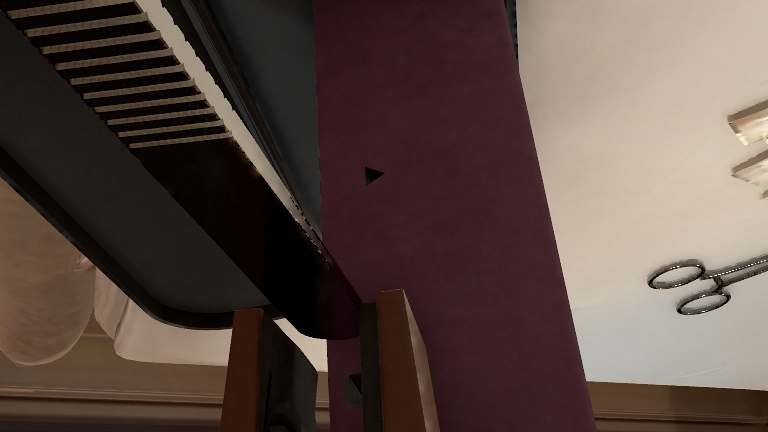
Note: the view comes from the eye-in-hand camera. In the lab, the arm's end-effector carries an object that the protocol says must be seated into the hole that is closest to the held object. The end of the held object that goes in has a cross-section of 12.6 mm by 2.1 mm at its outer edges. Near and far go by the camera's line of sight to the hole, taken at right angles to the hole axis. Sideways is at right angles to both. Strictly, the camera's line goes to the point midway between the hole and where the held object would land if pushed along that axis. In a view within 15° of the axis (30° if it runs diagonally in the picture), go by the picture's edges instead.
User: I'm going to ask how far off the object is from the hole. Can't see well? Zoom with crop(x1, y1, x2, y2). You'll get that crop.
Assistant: crop(220, 160, 490, 430)
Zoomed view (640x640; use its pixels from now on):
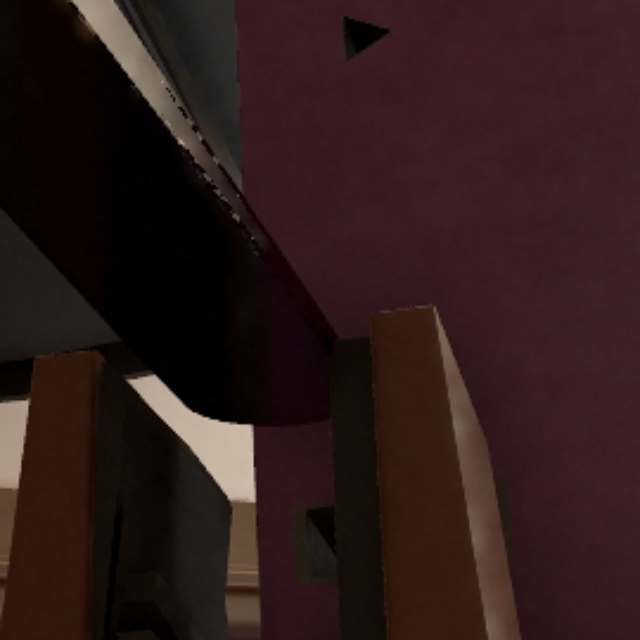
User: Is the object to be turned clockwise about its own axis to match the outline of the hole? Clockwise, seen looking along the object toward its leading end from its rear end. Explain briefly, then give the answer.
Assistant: Across its leading end, its midline runs from (236, 416) to (345, 407)
Matched to the hole, that would run from (236, 419) to (345, 404)
So it's rolled about 4° clockwise
=> No
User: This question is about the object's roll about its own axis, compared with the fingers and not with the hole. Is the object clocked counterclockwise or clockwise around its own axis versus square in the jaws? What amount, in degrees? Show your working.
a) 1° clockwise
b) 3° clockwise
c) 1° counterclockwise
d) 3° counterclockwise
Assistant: Across its leading end, its midline runs from (236, 416) to (345, 407)
Square in the fingers, that would run from (236, 418) to (345, 405)
So it's rolled about 3° clockwise
=> b
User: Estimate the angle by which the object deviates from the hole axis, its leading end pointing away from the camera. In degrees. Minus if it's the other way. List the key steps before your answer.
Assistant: If it were straight, the object would be seen about 26° from end-on
It's seen about 20° from end-on
Its rear end leans 26 - 20 = 6° toward the camera, so its leading end points away from the camera
=> 6
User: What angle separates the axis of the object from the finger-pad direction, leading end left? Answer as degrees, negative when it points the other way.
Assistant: 0
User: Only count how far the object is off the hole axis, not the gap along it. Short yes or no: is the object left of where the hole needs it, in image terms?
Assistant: Yes
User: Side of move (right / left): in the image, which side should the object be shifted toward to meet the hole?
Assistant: Right
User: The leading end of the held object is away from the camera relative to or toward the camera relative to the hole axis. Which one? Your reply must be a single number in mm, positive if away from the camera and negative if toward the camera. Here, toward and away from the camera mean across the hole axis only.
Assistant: -0.2
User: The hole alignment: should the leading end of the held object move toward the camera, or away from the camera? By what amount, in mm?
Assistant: 0.2 mm away
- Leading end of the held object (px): (290, 412)
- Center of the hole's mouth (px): (400, 531)
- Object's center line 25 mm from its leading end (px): (203, 301)
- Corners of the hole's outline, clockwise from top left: (304, 508), (492, 482), (500, 554), (308, 580)
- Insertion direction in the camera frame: [0.19, 0.50, 0.84]
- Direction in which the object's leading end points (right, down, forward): [0.17, 0.41, 0.90]
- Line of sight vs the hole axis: 21°
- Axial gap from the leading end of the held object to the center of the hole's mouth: 32.1 mm
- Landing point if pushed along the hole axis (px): (375, 549)
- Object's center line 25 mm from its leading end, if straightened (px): (198, 261)
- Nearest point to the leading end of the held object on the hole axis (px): (321, 390)
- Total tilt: 6°
